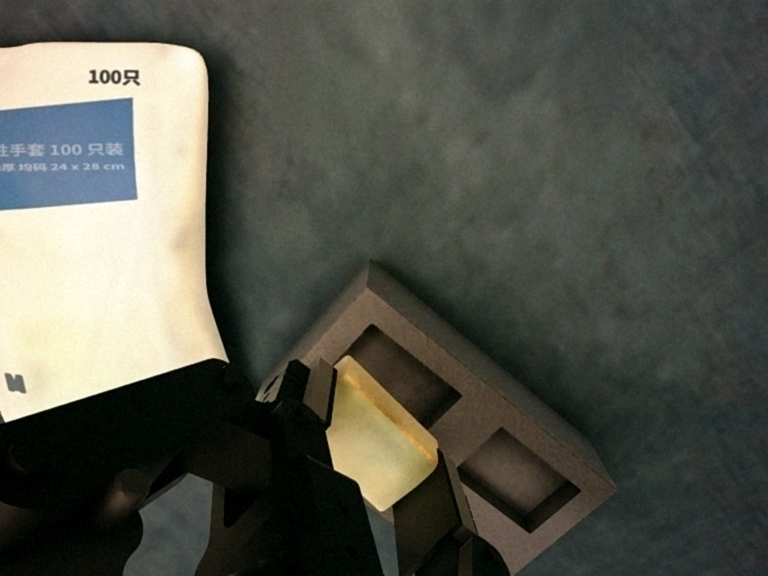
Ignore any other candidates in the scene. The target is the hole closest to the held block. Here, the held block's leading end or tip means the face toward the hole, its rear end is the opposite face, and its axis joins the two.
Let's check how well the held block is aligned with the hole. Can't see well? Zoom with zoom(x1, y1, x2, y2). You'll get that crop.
zoom(220, 220, 530, 530)
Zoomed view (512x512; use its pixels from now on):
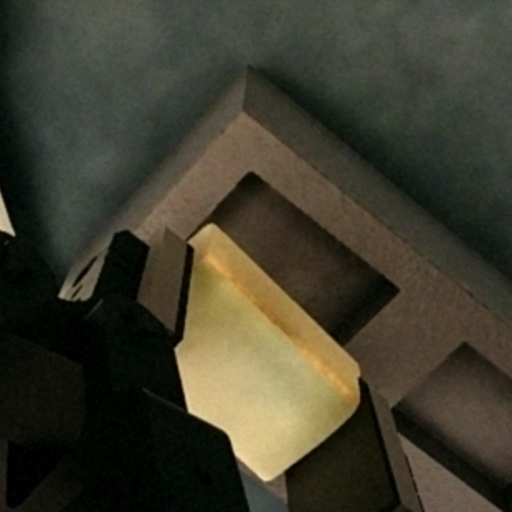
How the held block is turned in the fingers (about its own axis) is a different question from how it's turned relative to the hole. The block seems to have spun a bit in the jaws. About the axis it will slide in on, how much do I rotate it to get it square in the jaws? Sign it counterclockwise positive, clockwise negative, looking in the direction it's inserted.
6°
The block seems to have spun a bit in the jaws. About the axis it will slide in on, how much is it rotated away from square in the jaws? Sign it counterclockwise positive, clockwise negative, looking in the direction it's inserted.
-6°
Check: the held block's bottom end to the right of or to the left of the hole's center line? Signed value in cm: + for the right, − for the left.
-0.9
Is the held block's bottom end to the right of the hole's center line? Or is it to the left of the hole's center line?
Left
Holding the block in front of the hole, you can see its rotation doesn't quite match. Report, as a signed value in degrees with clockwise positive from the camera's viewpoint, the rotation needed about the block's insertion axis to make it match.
-6 degrees
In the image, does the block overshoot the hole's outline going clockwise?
Yes.
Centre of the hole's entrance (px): (285, 274)
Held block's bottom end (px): (240, 328)
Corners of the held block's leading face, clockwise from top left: (122, 297), (212, 218), (357, 359), (266, 430)
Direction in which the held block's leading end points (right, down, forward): [0.02, -0.30, 0.95]
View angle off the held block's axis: 31 degrees
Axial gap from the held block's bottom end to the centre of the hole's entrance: 2.2 cm
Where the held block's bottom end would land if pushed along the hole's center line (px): (245, 272)
